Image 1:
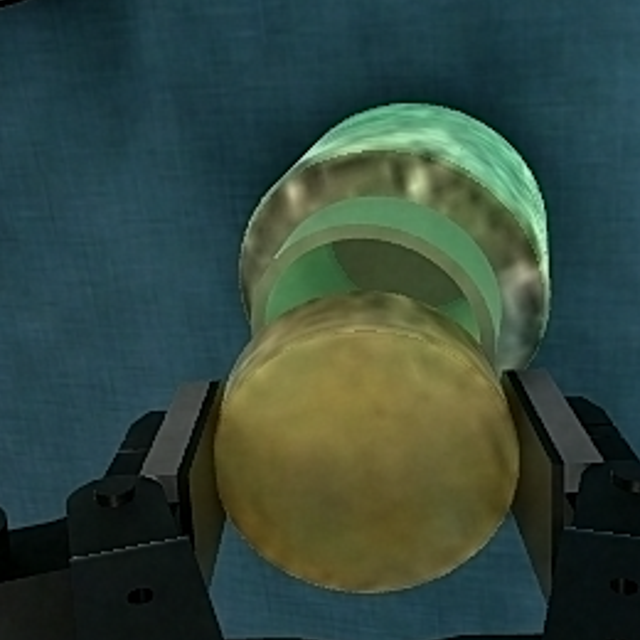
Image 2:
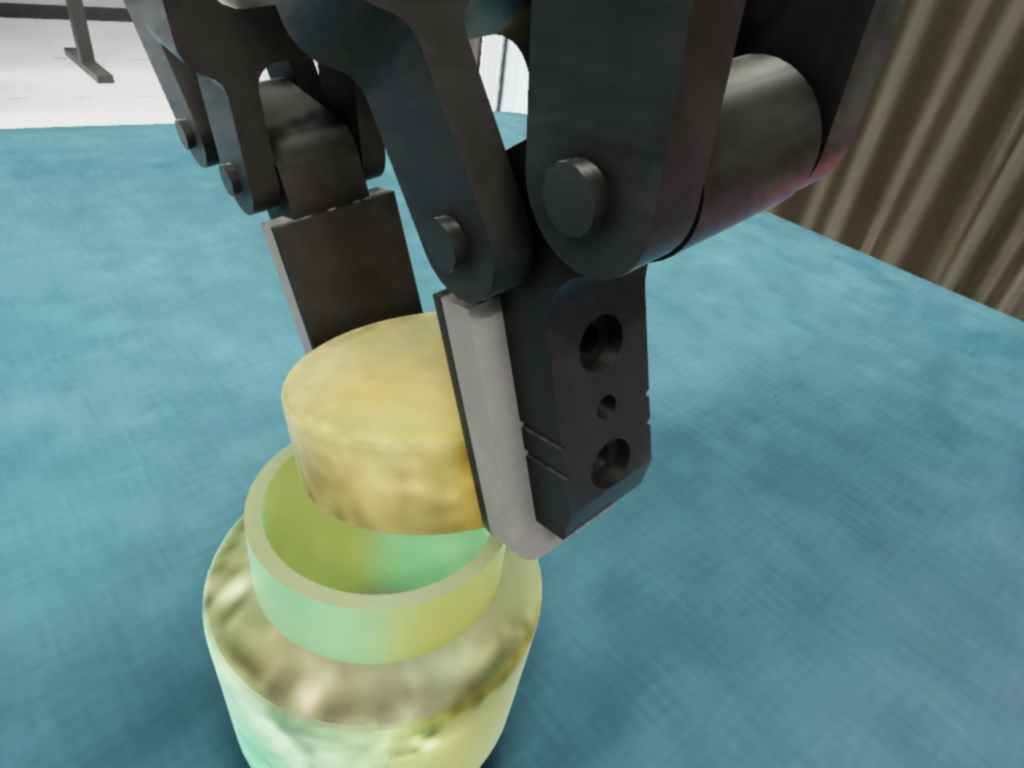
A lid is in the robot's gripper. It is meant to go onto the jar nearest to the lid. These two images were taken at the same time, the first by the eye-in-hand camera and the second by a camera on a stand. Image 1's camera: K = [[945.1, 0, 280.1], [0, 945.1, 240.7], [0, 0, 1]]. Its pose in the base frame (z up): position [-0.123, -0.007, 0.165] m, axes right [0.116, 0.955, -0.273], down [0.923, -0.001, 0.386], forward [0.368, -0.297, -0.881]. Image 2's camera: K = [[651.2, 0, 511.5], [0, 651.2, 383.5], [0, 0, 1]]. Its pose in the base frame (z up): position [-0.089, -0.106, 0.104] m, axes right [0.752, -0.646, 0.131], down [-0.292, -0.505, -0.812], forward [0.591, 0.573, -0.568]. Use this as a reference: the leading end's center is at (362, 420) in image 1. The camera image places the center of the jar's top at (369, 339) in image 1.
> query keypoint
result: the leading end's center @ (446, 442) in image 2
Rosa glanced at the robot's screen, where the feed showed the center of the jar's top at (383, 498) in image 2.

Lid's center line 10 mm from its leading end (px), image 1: (364, 452)
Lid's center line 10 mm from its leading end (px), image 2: (439, 389)
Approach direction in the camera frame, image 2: [-0.13, 0.81, 0.57]
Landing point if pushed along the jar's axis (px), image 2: (443, 474)

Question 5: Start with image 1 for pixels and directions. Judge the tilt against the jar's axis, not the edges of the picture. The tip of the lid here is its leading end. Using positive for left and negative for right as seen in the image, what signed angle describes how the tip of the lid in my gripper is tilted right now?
11°
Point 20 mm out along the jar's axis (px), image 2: (385, 400)
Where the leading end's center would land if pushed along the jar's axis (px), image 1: (370, 397)
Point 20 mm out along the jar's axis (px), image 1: (343, 402)

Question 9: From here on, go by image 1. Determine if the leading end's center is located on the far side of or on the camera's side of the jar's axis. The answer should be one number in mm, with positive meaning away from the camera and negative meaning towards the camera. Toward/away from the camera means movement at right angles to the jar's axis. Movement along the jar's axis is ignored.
10.9

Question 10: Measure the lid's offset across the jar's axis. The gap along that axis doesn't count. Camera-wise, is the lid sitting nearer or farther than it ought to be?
farther

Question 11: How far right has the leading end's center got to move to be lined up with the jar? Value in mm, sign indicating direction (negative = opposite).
-3.7

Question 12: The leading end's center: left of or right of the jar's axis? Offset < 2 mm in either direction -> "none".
Right

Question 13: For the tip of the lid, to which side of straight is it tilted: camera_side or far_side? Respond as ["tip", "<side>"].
["tip", "far_side"]

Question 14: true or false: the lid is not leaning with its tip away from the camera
false

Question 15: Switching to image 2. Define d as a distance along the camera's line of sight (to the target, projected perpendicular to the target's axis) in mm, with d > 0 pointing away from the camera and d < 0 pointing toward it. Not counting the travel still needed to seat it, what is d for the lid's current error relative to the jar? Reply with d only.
6.2

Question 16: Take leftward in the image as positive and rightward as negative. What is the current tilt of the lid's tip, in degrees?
-10°
